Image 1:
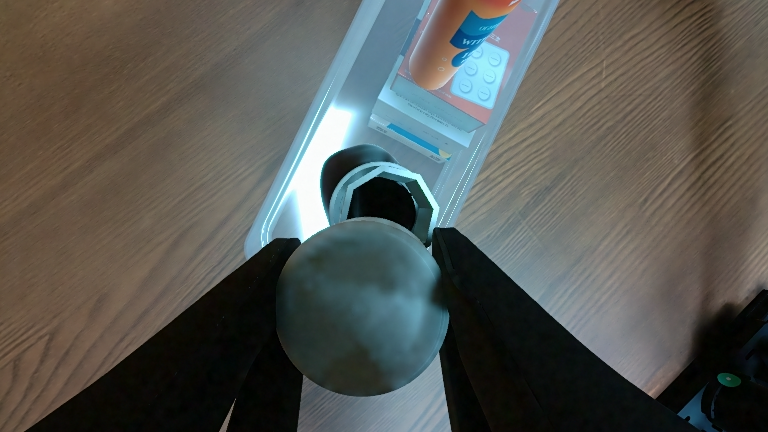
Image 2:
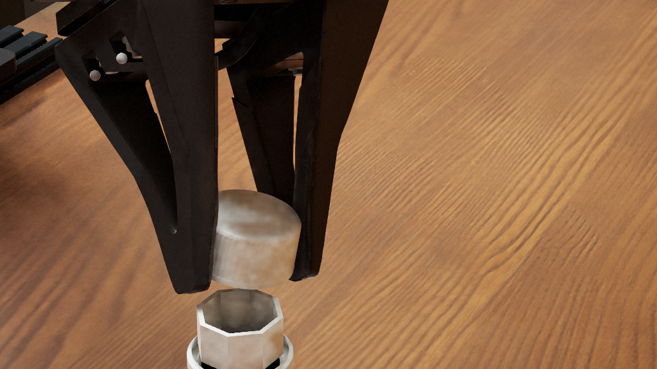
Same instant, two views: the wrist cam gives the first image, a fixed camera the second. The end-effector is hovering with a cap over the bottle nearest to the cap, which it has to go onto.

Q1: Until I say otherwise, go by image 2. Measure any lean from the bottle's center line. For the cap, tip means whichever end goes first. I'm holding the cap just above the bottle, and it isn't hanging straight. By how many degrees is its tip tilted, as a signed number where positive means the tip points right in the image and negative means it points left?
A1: -10°

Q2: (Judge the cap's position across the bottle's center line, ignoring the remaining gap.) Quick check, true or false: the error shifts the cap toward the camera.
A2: False

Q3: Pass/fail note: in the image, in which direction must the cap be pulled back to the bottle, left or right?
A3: Left
